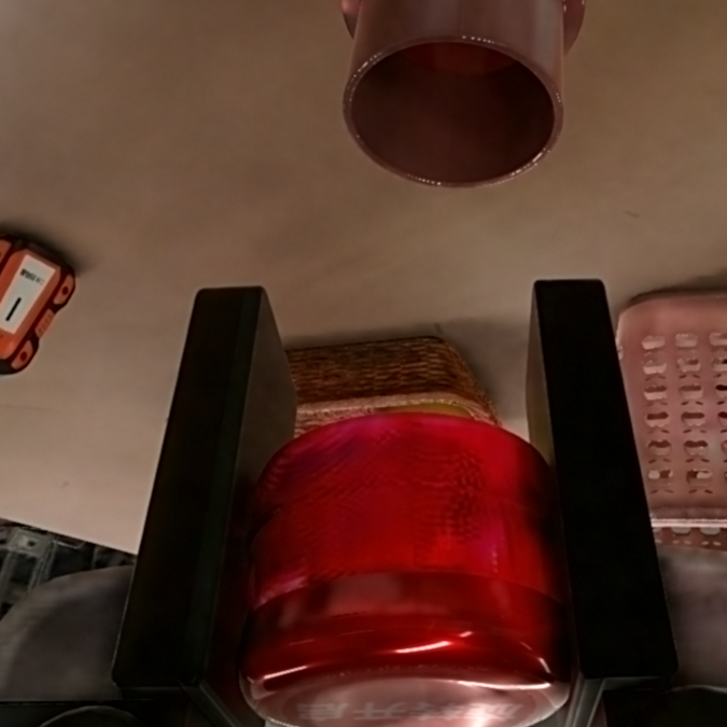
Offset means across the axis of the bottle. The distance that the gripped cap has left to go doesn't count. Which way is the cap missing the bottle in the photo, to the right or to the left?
It's missing it to the left.
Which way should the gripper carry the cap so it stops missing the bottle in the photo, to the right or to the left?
It should carry it to the right.
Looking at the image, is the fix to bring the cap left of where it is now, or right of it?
The fix is to bring it right.
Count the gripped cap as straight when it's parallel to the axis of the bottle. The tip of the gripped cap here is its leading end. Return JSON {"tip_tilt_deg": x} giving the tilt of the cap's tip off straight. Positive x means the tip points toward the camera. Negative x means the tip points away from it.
{"tip_tilt_deg": -10}
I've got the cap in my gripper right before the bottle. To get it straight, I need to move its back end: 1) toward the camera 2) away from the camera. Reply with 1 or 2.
2
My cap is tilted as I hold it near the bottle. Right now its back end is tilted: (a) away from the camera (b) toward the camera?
b
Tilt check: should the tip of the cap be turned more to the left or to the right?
right
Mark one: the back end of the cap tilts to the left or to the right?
right
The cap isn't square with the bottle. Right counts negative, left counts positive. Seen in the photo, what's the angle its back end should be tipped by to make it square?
6°
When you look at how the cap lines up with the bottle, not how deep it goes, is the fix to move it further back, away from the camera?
No
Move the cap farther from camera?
No
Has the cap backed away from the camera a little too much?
Yes
